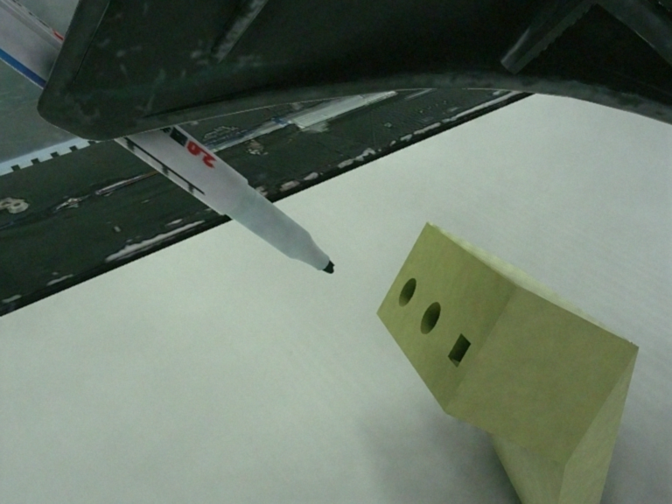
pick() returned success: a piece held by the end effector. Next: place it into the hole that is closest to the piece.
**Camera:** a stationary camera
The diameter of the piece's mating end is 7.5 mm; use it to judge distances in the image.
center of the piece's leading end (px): (334,271)
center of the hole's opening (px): (430,318)
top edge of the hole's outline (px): (437,302)
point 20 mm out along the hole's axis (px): (365,287)
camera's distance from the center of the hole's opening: 18.7 cm
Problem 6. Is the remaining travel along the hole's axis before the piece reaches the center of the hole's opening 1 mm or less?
no
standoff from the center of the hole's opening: 29.2 mm
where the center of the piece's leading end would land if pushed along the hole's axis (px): (429,316)
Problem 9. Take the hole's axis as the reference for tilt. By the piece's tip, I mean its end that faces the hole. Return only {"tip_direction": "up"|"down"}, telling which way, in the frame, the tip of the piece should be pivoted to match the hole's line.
{"tip_direction": "up"}
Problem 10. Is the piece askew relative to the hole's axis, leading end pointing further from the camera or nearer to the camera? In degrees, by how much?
further, 14 deg
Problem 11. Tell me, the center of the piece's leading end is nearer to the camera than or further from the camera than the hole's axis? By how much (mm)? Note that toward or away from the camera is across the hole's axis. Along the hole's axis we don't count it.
further, 0.7 mm
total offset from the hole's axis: 0.7 mm
